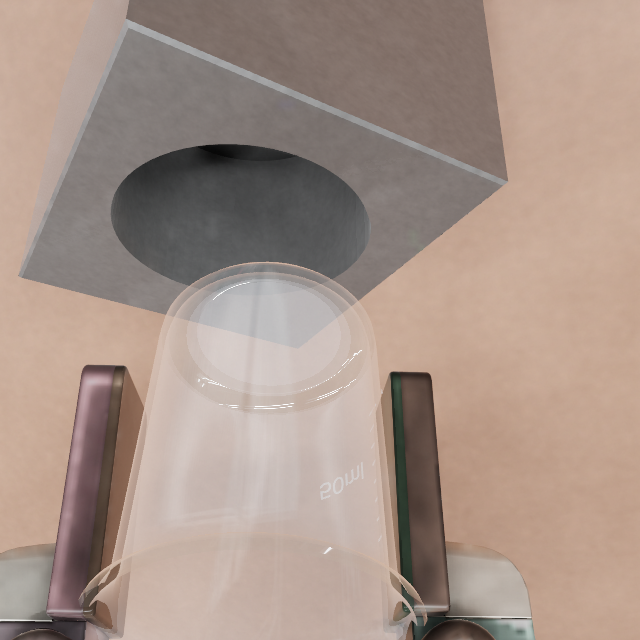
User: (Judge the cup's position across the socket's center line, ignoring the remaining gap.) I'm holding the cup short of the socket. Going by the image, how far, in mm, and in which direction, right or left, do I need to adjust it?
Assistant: 6.5 mm, left
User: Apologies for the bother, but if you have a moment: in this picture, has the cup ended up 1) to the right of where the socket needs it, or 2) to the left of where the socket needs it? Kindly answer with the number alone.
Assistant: 1
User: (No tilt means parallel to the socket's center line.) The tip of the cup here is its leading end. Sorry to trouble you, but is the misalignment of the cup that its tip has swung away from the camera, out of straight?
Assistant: Yes
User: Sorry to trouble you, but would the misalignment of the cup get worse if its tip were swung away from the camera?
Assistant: Yes
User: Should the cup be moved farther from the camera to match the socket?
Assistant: No
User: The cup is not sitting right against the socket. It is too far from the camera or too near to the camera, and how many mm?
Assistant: Too far from the camera, by 20.5 mm.
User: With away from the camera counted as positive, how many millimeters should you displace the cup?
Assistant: -20.5 mm
